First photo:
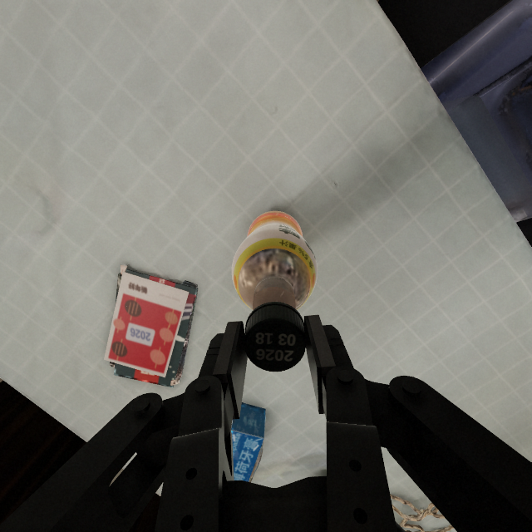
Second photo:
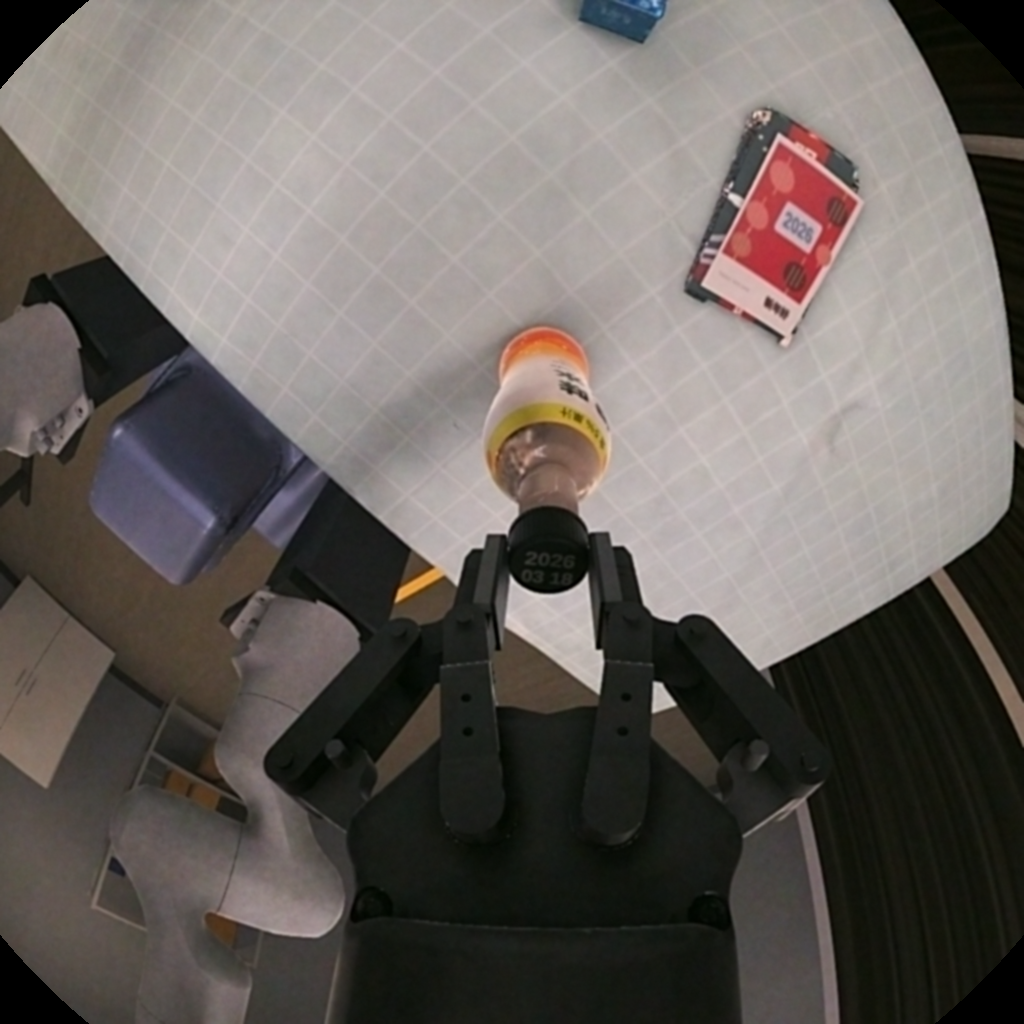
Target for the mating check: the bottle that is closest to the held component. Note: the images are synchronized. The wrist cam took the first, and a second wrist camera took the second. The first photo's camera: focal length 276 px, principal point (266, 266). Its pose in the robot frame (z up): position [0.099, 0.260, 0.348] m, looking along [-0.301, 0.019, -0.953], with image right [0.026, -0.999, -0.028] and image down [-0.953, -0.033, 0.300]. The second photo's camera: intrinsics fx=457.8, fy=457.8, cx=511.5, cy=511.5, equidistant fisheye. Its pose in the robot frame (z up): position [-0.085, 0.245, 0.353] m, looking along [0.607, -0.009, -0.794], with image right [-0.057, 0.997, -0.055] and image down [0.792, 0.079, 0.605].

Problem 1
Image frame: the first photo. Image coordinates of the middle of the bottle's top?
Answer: (274, 306)

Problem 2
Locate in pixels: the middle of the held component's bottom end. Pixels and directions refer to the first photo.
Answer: (275, 328)

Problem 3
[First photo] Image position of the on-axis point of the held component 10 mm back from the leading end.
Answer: (275, 339)

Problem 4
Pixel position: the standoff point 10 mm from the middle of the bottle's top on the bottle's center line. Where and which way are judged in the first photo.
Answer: (274, 314)

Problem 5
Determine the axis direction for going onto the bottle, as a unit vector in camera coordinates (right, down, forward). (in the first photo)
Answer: [0.03, -0.30, 0.95]

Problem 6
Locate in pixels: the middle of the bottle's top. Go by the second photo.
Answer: (548, 514)

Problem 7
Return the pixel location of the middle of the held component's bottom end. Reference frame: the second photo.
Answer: (548, 537)

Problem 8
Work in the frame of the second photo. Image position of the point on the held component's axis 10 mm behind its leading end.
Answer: (548, 555)

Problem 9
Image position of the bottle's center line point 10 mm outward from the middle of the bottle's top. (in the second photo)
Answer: (548, 530)

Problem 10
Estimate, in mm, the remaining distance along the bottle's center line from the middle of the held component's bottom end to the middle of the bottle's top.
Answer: 18.5 mm

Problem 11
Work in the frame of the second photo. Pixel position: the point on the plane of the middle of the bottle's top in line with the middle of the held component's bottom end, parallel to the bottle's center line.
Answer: (548, 508)

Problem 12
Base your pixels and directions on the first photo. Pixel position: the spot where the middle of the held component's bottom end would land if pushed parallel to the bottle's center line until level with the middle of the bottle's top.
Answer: (274, 311)

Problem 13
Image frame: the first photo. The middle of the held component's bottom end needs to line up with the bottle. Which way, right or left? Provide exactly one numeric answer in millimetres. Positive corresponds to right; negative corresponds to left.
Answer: -0.5

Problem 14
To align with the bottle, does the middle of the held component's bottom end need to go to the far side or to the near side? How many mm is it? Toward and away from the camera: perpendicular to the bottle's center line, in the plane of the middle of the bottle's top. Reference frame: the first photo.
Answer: 3.2 mm to the near side
